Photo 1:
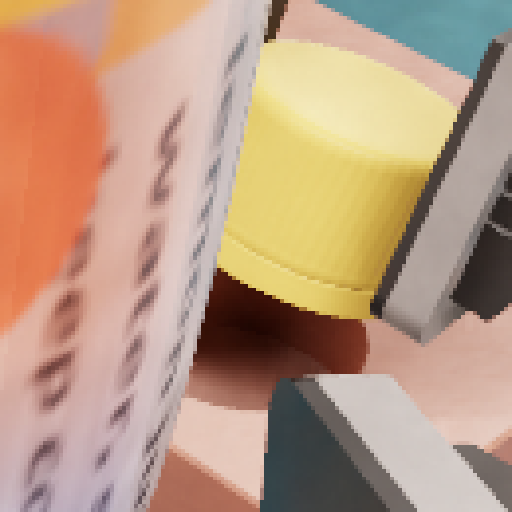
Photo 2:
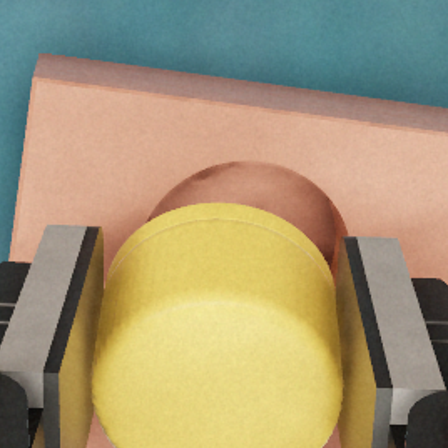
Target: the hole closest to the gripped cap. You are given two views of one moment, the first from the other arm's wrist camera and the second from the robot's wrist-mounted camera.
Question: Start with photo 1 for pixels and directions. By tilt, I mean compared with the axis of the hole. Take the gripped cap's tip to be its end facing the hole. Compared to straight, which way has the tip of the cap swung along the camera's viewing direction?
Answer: Toward the camera

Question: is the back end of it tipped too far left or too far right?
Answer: right

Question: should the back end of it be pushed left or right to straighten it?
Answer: left

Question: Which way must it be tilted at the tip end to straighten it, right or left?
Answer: right

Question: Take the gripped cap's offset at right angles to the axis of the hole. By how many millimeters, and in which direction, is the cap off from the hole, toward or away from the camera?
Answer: 2.5 mm toward the camera

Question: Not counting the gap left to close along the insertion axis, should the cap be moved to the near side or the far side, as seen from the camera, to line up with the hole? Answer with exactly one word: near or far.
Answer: far

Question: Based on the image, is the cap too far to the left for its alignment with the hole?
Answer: No
